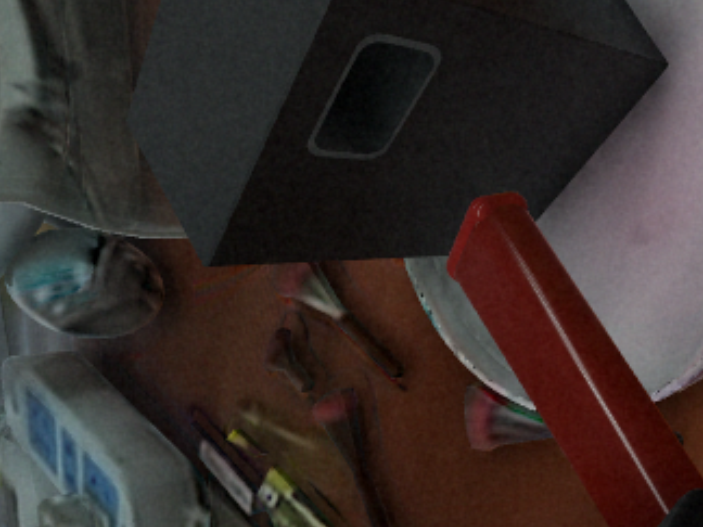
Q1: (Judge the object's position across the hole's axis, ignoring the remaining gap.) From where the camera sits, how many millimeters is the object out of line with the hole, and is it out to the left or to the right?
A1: 4.1 mm, to the right

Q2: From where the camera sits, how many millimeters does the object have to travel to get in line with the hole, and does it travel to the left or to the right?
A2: 4.1 mm, to the left

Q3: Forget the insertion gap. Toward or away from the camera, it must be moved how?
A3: Toward the camera

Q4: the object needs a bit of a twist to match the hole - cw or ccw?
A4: cw

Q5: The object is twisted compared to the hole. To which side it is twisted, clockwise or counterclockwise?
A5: Counterclockwise

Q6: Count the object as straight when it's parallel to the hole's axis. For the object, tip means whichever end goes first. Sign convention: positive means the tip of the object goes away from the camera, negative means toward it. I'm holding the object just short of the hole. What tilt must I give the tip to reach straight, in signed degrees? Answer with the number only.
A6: -3
